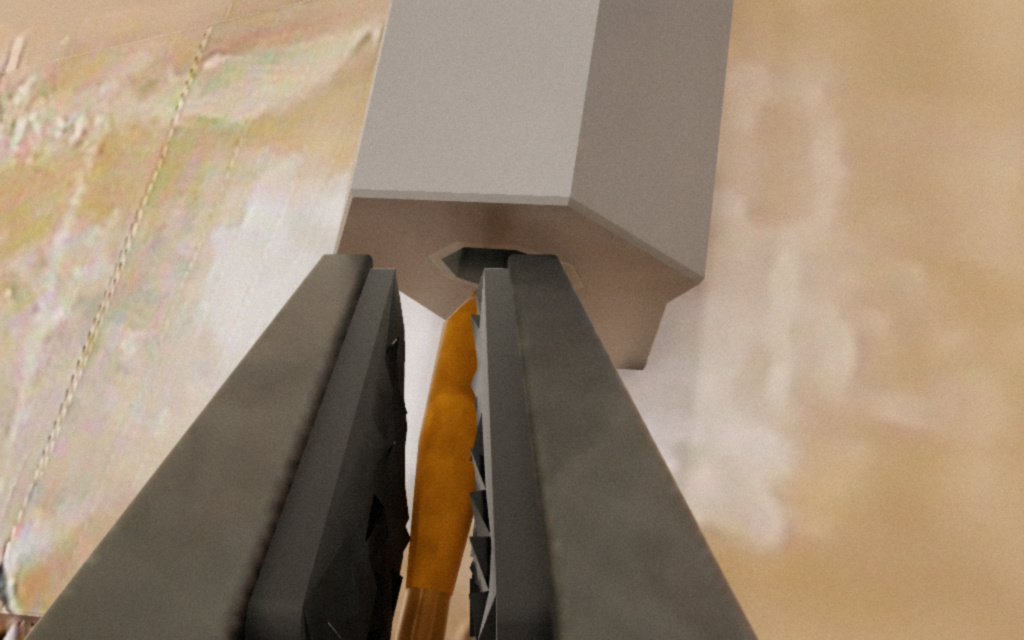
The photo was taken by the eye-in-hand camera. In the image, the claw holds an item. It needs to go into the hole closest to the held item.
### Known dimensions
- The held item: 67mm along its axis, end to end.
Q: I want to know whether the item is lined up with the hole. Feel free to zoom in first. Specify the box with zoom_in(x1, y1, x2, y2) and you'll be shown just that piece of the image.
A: zoom_in(270, 170, 660, 560)
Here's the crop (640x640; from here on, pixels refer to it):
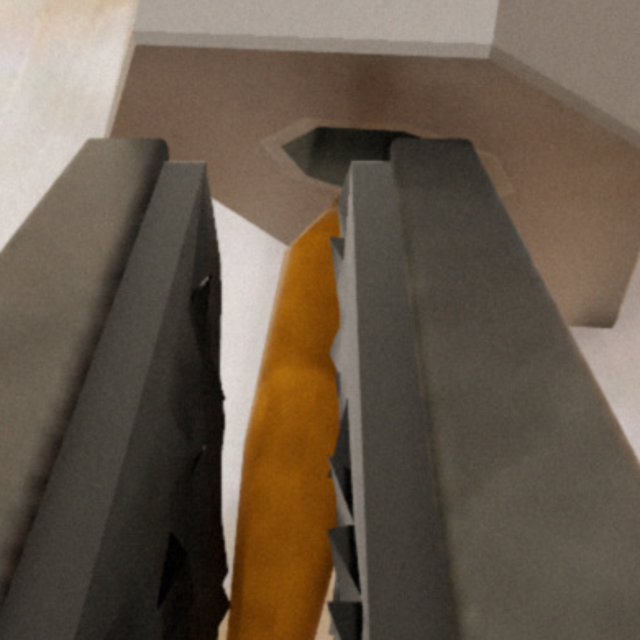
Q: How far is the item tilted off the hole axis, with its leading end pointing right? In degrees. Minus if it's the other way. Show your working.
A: Leading end at (349, 186)
20 mm back along its center line: (293, 506)
If it were straight, that would be at (291, 517)
The difference has a component of 0.9 px right
At about 18.02 px/mm, that's 0.9 / 18.02 = 0.0 mm
Its back end leans asin(0.0 / 20) = 0° that way
So: 0
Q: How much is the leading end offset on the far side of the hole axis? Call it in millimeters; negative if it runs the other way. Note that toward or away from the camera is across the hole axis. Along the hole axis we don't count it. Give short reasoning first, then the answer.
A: Leading end at (349, 186), hole at (388, 167)
Gap along the axis ≈ 0.4 mm
Pushed straight in, it lands at (350, 180)
Its miss has a component of 19.2 px away from the camera
Scale that way ≈ 5.39 px/mm
Offset = 19.2 / 5.39 = 3.6 mm
So: +3.6
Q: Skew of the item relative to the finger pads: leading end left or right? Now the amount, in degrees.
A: 9° right
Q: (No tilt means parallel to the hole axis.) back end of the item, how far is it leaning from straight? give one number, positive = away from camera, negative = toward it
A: -10°
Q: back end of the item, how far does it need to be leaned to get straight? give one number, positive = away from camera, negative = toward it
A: +10°
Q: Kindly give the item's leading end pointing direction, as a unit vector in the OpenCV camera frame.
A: [0.14, -0.89, 0.44]
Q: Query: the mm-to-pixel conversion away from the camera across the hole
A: 5.6
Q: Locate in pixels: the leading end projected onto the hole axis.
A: (386, 173)
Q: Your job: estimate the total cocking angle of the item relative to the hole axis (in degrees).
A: 10
